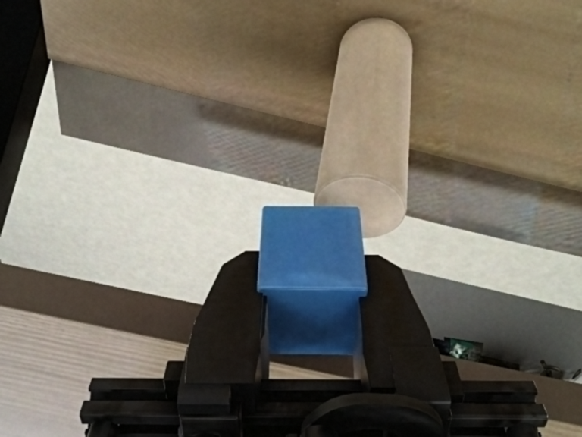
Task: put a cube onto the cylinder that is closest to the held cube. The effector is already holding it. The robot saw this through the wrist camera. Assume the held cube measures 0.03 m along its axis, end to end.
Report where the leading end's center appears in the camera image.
(309, 240)

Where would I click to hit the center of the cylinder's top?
(359, 209)

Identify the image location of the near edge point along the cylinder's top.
(364, 176)

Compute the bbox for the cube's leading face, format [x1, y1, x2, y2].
[262, 204, 359, 273]

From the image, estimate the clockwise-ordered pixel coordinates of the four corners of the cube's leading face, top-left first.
(262, 204), (359, 205), (352, 273), (265, 272)

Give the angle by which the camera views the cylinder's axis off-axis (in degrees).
47°

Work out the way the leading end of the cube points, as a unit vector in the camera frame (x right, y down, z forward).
[0.01, -0.69, 0.72]

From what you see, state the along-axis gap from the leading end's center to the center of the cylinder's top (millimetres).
20 mm

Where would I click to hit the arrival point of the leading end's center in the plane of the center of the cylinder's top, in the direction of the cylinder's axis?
(318, 192)

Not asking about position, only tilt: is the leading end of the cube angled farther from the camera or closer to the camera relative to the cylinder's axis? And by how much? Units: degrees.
farther, 5°

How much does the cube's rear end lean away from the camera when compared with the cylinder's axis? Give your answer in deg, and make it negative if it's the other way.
-5

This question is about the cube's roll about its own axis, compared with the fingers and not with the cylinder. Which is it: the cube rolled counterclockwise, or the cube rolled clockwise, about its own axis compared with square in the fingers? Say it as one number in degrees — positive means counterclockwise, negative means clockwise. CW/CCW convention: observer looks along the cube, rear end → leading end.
0

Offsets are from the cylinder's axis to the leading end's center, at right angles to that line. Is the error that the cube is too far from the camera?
No

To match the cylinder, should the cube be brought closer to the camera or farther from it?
Farther

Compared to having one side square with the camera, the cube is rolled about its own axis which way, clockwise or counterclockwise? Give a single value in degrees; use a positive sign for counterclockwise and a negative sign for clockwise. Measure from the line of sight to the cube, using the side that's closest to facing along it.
-2
